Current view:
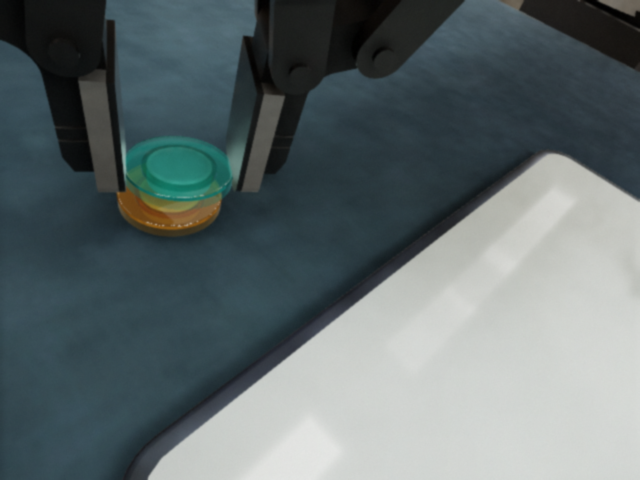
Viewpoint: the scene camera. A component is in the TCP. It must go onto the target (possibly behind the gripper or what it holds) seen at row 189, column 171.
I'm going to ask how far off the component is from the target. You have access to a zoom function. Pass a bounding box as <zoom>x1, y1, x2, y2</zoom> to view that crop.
<zoom>110, 100, 300, 290</zoom>
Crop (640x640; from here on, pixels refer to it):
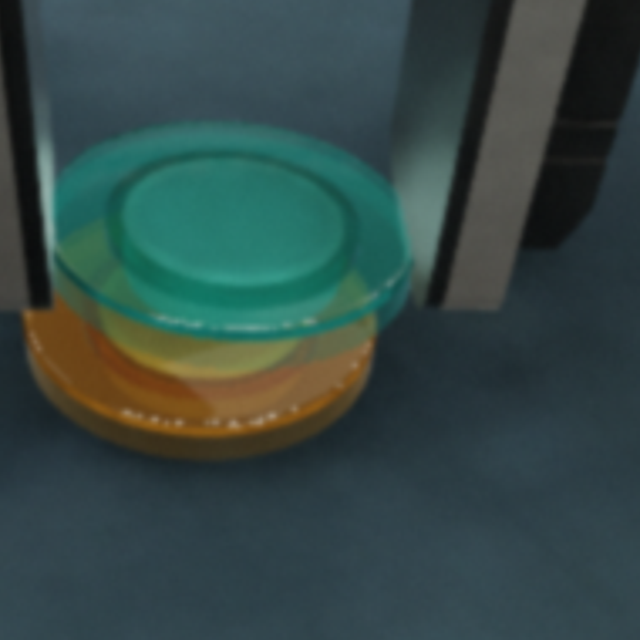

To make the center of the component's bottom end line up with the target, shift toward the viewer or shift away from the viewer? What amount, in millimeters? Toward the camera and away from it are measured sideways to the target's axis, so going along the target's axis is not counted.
Away, 2 mm

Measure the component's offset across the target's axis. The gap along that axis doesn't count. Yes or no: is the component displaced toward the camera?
Yes

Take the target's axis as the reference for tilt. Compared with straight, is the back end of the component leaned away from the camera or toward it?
Away from the camera

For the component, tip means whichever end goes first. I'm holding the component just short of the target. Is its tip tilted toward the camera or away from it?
Toward the camera.

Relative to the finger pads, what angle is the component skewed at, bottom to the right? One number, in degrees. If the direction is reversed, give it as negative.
0

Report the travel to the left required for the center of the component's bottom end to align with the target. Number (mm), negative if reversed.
2

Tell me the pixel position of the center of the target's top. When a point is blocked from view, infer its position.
(206, 299)

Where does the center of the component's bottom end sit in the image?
(234, 269)

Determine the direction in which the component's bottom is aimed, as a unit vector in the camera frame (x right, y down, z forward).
[-0.23, 0.71, 0.66]
